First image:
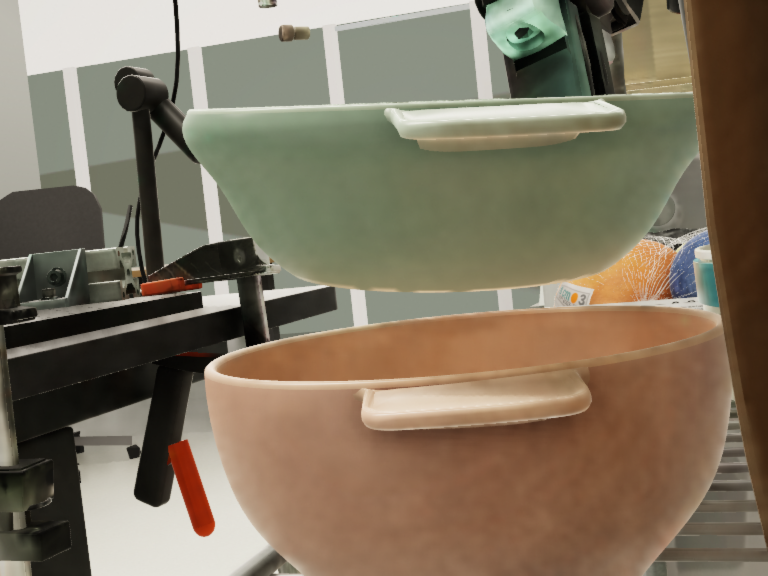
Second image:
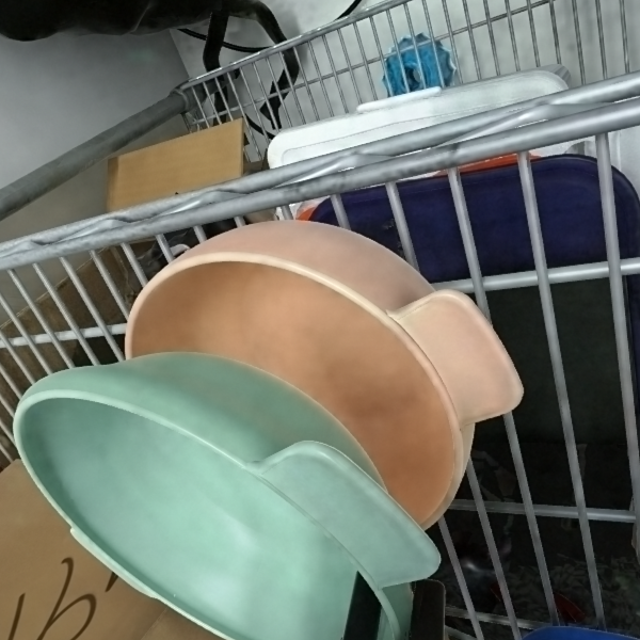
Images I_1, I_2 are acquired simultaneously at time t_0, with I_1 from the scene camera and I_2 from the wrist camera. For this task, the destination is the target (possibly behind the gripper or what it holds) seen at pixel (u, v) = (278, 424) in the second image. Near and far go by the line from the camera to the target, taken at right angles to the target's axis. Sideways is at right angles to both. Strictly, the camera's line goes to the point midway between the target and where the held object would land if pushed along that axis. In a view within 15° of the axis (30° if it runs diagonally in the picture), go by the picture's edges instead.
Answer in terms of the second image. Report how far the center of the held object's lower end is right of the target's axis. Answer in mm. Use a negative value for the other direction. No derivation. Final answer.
+1
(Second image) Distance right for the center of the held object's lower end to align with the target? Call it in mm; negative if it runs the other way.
-1
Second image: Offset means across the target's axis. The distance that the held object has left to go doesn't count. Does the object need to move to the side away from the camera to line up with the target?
Yes
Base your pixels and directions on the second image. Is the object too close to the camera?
Yes.
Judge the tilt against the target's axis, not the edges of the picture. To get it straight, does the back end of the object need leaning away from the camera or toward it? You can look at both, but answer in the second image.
Toward the camera
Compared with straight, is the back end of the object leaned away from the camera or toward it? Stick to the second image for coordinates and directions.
Away from the camera
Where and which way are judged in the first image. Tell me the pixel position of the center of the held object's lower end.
(449, 263)
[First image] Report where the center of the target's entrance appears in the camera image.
(462, 337)
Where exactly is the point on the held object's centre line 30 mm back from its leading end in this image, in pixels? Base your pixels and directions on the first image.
(446, 136)
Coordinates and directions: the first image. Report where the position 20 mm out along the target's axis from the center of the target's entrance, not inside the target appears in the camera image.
(453, 252)
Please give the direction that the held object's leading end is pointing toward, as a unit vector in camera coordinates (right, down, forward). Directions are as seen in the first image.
[0.03, 0.98, 0.18]
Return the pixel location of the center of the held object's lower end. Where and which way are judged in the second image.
(263, 453)
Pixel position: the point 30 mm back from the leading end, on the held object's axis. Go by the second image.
(210, 531)
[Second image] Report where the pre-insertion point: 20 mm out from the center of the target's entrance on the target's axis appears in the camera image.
(249, 465)
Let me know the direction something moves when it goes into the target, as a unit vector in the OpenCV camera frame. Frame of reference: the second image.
[0.44, -0.63, 0.64]
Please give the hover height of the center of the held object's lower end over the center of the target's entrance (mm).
17 mm
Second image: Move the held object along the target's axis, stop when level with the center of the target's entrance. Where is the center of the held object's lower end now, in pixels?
(288, 417)
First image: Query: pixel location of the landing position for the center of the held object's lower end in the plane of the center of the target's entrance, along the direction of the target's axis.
(456, 335)
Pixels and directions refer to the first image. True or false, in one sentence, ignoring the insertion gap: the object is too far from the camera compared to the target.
True, it is too far from the camera.
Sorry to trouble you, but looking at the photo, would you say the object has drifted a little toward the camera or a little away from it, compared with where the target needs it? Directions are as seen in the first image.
away
